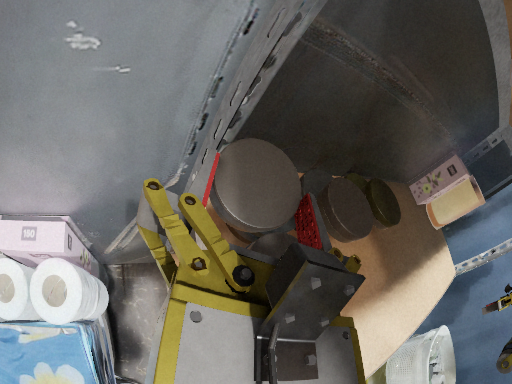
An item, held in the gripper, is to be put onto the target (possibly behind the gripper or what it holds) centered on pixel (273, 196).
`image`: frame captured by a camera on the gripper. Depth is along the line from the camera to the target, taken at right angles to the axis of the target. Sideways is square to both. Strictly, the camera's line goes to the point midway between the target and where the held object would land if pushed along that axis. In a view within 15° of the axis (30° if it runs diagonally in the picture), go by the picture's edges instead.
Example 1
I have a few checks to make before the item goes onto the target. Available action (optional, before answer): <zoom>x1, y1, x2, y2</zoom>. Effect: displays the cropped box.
<zoom>110, 60, 370, 320</zoom>
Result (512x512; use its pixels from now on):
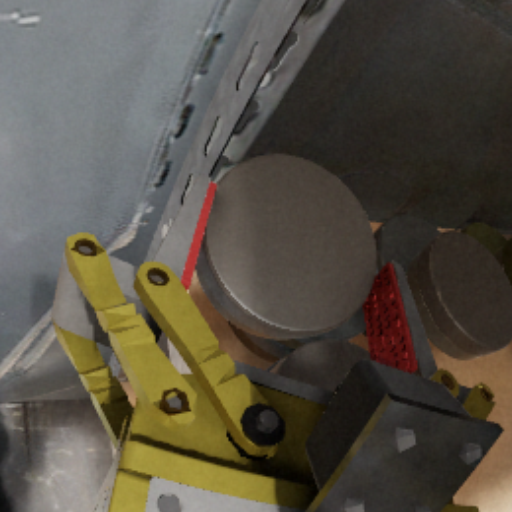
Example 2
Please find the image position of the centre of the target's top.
(322, 267)
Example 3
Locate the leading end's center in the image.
(274, 256)
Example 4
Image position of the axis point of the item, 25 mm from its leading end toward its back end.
(298, 237)
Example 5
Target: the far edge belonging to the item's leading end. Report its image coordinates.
(323, 211)
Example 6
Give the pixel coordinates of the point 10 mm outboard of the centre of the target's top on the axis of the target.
(332, 258)
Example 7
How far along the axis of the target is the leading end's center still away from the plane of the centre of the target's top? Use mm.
15.4 mm
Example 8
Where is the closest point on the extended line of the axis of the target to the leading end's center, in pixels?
(338, 253)
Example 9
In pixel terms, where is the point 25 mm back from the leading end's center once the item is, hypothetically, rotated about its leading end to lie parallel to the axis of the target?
(300, 227)
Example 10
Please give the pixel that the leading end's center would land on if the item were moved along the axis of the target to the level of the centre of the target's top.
(261, 272)
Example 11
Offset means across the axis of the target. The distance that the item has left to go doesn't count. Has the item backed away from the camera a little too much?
No
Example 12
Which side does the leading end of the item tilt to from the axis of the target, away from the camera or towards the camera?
Away
